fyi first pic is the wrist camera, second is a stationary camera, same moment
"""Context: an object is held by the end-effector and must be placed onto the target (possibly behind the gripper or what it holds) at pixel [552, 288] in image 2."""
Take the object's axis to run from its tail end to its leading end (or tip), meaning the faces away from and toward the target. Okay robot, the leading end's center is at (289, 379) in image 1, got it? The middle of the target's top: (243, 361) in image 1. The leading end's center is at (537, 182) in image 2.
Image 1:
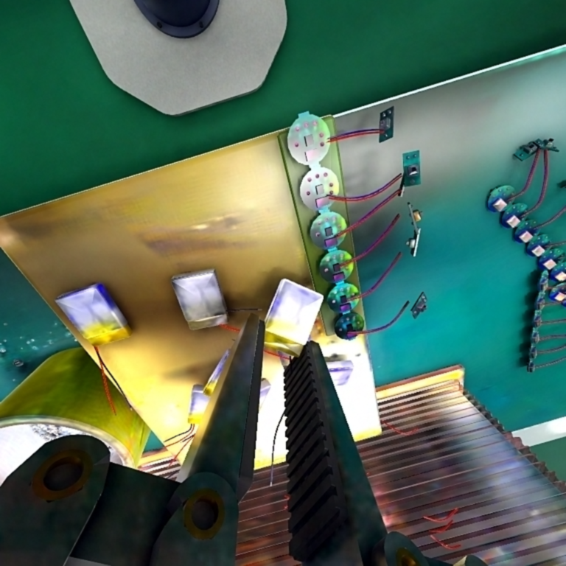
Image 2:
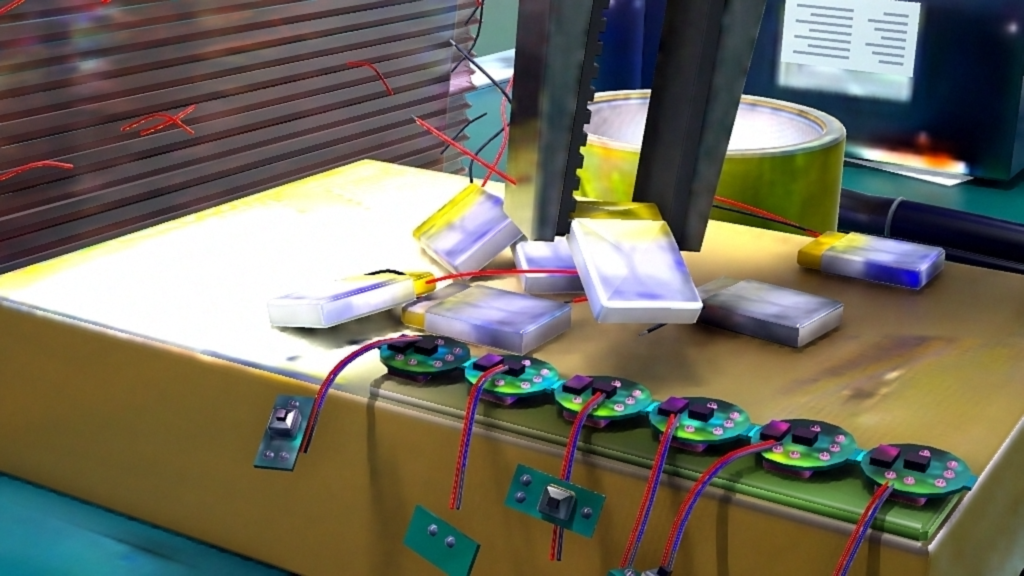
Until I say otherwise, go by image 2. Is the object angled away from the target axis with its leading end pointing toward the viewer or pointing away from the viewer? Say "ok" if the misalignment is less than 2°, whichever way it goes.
away
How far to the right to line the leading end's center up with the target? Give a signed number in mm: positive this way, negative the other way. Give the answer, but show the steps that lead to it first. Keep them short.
Leading end at (537, 182), target at (552, 288)
Gap along the axis ≈ 30.6 mm
Pushed straight on, it lands at (532, 329)
Its miss has a component of 19.0 px to the left
Scale that way ≈ 4.76 px/mm
Offset = 19.0 / 4.76 = 4.0 mm
Final answer: 4.0
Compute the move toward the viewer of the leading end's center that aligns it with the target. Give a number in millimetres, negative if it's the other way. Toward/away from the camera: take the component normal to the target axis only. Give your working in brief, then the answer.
Image 2: leading end at (537, 182), target at (552, 288)
Image 1: leading end at (289, 379), target at (243, 361)
Let g be the gap along the axis, d the offset away from image 2's camera, and s the offset to the right in image 2
s ≈ -4.0 mm
In image 2 it looks 20.5 mm out along the axis: 0.95 g + 0.32 d = 20.5
In image 1 it looks 20.3 mm across the axis (right is positive): -0.64 d - 0.77 s = 20.3
Solving: g = 30.6 mm, d = -26.9 mm
Final answer: -26.9
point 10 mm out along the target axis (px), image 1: (243, 375)
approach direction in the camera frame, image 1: [-0.11, -0.42, 0.90]
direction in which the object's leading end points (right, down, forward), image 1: [-0.22, 0.03, 0.98]
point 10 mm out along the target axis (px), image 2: (554, 244)
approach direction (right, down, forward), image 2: [-0.03, 0.95, 0.32]
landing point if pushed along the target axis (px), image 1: (281, 336)
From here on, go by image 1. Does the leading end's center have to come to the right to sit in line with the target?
no
